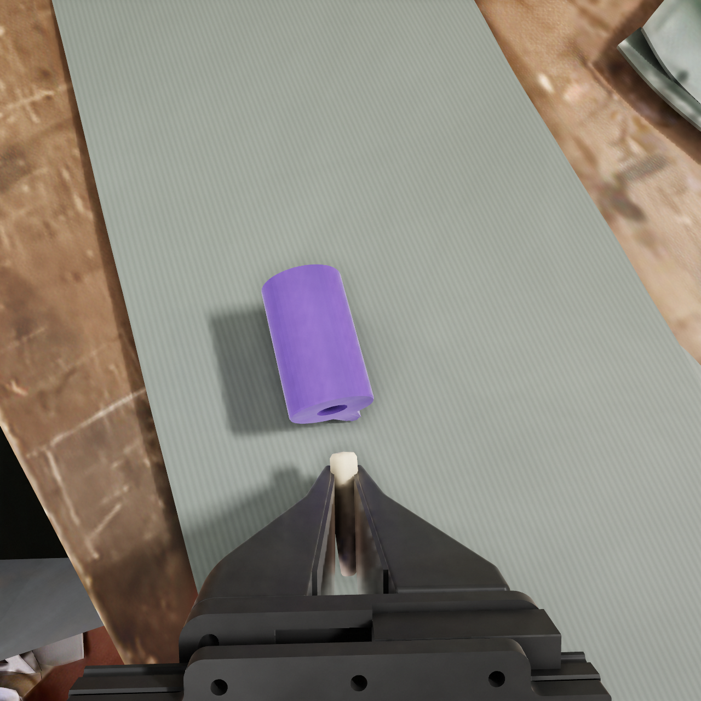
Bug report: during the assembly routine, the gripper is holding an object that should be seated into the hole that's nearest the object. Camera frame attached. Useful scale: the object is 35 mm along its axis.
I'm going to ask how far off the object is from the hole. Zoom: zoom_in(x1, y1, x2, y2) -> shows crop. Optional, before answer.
zoom_in(240, 390, 430, 580)
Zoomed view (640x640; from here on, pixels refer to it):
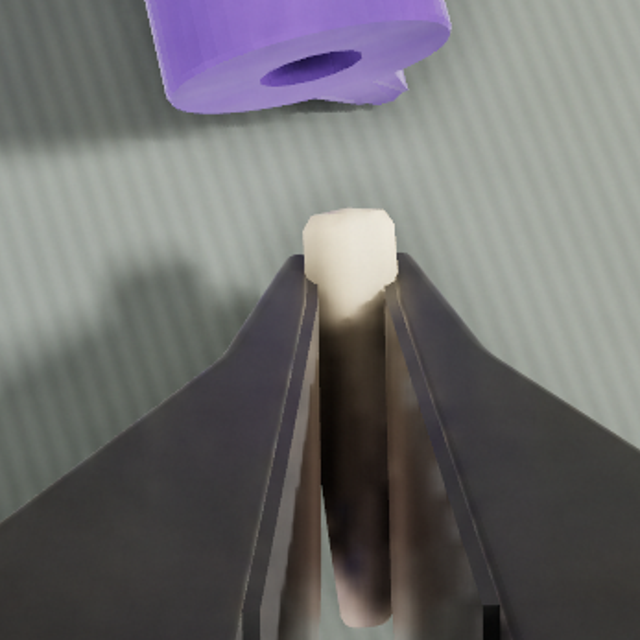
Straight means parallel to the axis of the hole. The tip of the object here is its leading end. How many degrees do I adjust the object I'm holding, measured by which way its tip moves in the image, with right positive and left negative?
-10°
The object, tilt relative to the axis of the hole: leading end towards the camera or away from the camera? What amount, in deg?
6° towards
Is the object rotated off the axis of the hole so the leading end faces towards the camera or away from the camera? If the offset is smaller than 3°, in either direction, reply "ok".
towards
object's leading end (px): (347, 208)
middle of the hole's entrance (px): (311, 68)
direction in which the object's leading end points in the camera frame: [-0.07, -0.97, 0.22]
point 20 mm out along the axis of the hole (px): (364, 283)
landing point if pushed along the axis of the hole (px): (312, 67)
